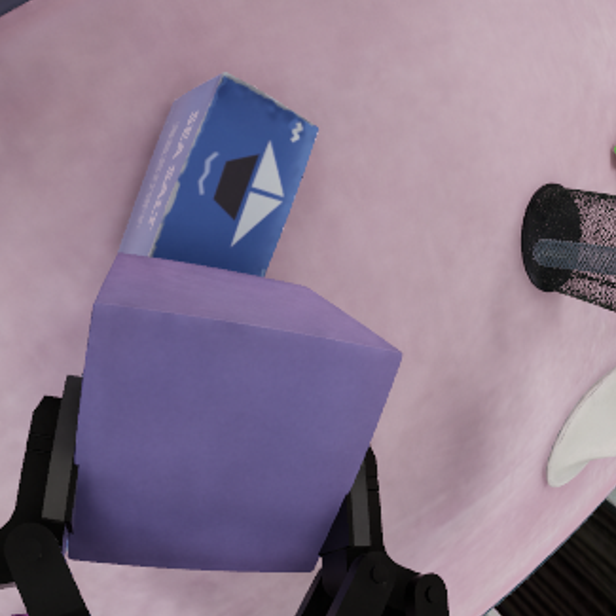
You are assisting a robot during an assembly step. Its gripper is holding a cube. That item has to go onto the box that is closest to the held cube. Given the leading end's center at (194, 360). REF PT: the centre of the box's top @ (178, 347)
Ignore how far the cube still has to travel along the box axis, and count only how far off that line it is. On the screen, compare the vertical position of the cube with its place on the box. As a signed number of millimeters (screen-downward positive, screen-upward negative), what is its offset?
+1.9 mm
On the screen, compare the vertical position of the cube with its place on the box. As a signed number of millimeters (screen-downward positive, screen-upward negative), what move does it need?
-1.9 mm
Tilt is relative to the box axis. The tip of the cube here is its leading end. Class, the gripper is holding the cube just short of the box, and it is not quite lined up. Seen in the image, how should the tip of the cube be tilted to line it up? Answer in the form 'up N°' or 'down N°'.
down 2°
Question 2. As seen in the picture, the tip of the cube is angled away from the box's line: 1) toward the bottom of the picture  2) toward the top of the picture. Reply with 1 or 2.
2
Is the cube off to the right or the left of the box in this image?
The right
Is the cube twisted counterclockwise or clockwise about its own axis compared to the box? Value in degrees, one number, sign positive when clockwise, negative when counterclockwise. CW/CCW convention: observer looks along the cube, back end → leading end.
-7
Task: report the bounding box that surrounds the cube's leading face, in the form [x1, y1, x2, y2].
[90, 249, 307, 451]
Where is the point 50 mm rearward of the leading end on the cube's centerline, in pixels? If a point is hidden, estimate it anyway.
(211, 427)
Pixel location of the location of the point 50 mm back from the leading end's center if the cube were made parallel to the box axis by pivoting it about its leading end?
(237, 418)
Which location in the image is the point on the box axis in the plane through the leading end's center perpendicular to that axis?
(184, 355)
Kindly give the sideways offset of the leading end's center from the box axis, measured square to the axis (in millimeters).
4.1 mm
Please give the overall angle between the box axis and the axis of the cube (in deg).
8°
